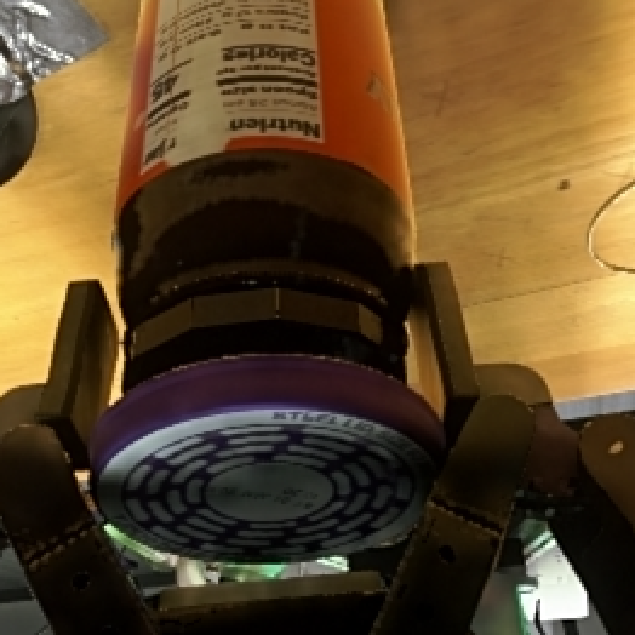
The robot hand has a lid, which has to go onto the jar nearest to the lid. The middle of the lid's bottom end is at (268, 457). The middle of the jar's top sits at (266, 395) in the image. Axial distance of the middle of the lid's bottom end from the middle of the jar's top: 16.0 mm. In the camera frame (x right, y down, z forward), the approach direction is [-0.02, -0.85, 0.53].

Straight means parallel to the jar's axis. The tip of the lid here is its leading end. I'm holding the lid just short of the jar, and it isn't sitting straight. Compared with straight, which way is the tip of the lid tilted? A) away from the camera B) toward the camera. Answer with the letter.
A
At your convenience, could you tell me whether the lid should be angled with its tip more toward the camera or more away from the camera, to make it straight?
Toward
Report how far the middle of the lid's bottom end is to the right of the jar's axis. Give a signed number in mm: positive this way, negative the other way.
0.2
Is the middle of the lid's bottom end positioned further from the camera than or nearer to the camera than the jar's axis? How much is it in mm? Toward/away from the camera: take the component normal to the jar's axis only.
nearer, 5.9 mm
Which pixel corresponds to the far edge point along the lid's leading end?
(269, 529)
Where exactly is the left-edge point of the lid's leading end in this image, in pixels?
(92, 462)
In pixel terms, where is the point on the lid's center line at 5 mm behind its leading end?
(268, 481)
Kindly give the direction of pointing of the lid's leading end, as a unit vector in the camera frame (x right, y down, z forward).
[-0.04, -0.77, 0.64]
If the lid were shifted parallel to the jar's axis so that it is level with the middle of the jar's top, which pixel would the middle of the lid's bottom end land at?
(267, 382)
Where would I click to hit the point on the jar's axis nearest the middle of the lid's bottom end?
(267, 468)
